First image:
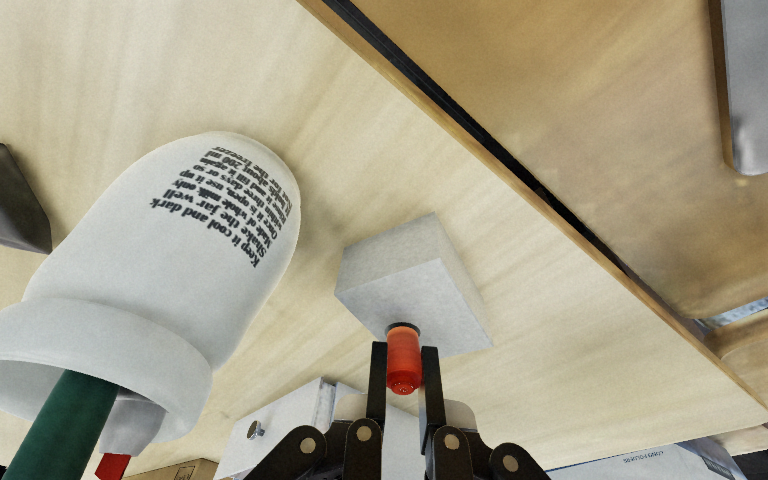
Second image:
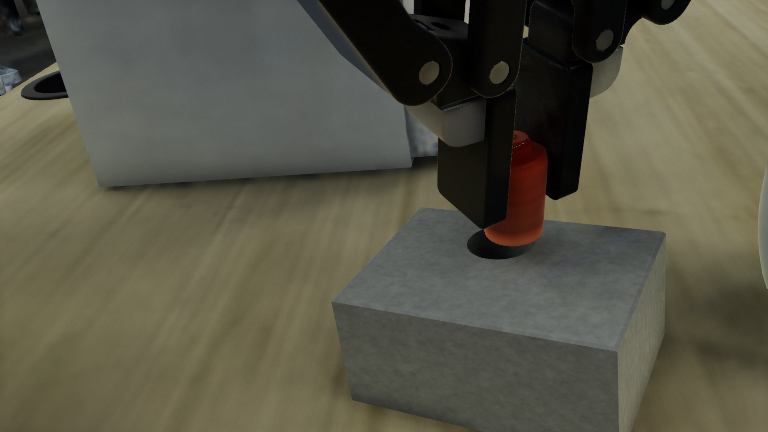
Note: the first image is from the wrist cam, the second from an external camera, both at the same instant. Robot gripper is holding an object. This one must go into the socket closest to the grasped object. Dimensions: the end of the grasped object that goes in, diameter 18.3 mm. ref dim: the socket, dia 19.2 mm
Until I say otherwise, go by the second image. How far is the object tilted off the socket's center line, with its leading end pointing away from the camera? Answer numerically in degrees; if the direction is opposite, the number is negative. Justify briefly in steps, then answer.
If it were straight, the object would be seen about 61° from end-on
It's seen about 58° from end-on
Its rear end leans 61 - 58 = 3° nearer to the camera, so its leading end points further from the camera
=> 3
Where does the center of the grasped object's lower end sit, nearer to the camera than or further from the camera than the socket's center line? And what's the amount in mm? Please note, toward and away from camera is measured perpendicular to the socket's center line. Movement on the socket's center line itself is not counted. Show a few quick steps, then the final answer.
The second image: leading end at [513, 231], socket at [501, 241]
The first image: leading end at [402, 335], socket at [402, 332]
Let g be the gap along the axis, d the offset away from the second image's camera, and s the offset to the right in the second image
s ≈ 3.7 mm
In the second image it looks 2.6 mm out along the axis: 0.87 g + 0.49 d = 2.6
In the first image it looks 0.1 mm across the axis (right is positive): -0.64 d - 0.77 s = 0.1
Solving: g = 5.6 mm, d = -4.6 mm
=> nearer, 4.6 mm
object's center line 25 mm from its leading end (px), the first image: [402, 383]
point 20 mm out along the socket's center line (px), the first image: [401, 368]
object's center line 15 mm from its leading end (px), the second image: [511, 182]
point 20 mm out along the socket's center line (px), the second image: [495, 177]
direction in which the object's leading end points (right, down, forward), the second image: [0.12, 0.85, 0.50]
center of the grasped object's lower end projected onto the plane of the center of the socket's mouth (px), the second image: [515, 248]
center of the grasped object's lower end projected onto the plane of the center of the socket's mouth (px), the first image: [402, 326]
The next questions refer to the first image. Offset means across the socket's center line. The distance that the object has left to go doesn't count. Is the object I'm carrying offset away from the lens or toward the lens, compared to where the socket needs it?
It's offset toward the lens.
